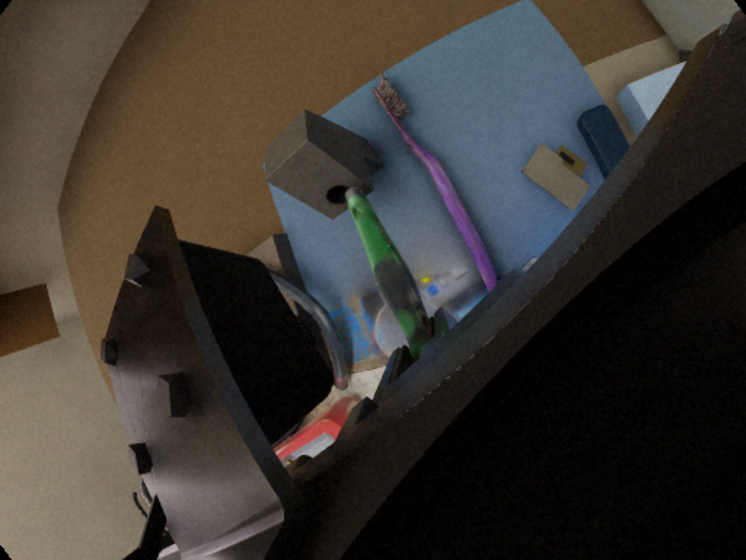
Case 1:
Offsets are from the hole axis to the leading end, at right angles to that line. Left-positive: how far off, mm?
-7 mm

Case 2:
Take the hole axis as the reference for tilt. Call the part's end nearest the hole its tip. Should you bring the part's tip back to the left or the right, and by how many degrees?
The right, 9°

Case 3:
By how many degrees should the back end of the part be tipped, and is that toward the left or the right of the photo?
9°, toward the left.

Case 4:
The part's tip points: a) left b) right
a

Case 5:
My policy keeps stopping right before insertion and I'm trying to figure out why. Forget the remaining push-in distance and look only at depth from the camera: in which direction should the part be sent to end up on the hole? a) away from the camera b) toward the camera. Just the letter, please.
a

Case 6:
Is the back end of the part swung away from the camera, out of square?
No
